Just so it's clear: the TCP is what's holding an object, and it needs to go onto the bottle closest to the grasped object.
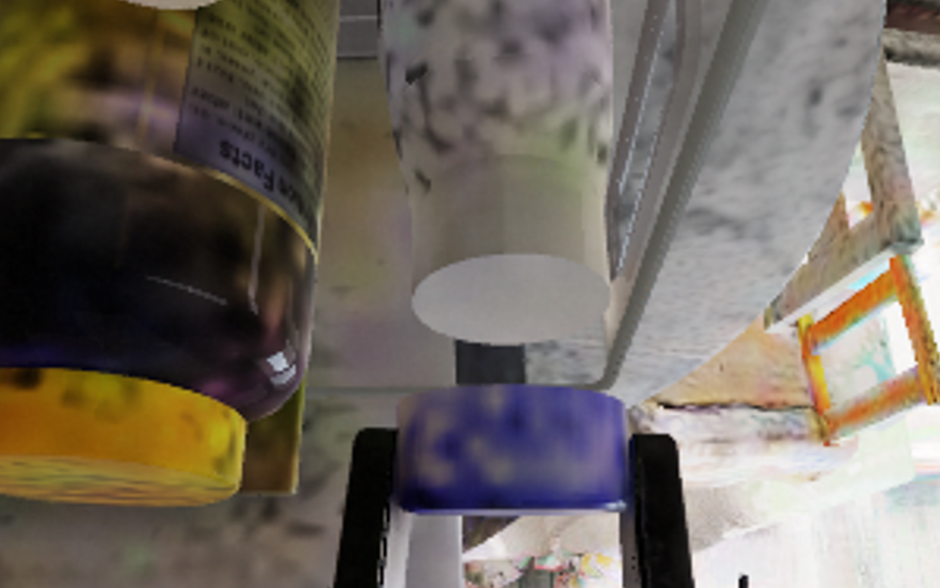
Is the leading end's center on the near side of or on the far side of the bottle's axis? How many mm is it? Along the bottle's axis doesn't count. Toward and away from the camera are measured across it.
0 mm

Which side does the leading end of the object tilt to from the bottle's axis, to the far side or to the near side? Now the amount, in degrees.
8.0 deg to the near side

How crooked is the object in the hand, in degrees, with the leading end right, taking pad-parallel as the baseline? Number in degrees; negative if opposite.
-0.8
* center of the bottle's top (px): [510, 305]
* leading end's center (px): [511, 406]
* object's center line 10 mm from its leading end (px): [511, 466]
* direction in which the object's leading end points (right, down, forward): [0.00, -0.98, 0.19]
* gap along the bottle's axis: 19 mm
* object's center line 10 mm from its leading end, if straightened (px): [511, 464]
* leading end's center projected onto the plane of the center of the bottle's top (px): [510, 305]
